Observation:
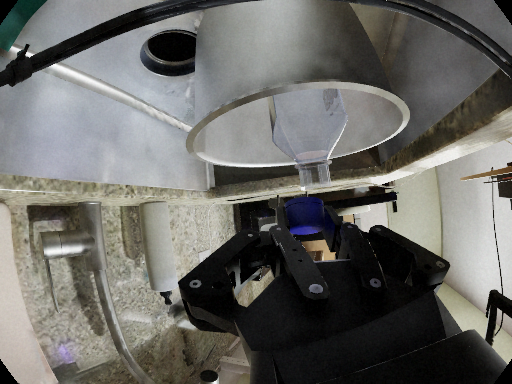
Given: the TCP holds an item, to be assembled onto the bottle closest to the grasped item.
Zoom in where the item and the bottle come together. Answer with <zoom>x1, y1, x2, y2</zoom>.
<zoom>250, 150, 360, 260</zoom>
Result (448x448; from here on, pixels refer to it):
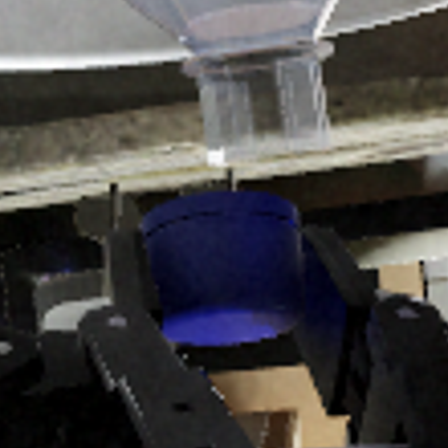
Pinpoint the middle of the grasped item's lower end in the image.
(219, 222)
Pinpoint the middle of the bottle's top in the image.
(271, 157)
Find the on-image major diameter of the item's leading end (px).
158 px
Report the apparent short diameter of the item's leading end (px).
57 px
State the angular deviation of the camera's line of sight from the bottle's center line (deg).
86°
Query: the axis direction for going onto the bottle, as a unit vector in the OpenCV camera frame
[-0.11, -0.99, 0.08]
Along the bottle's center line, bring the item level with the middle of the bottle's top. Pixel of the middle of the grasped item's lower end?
(212, 163)
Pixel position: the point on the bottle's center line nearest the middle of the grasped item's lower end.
(278, 214)
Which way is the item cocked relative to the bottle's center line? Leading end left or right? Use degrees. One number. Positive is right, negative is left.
+1
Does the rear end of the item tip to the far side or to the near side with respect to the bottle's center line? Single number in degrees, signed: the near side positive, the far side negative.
+21
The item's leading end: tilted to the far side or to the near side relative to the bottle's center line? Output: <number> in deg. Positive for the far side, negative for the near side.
+21
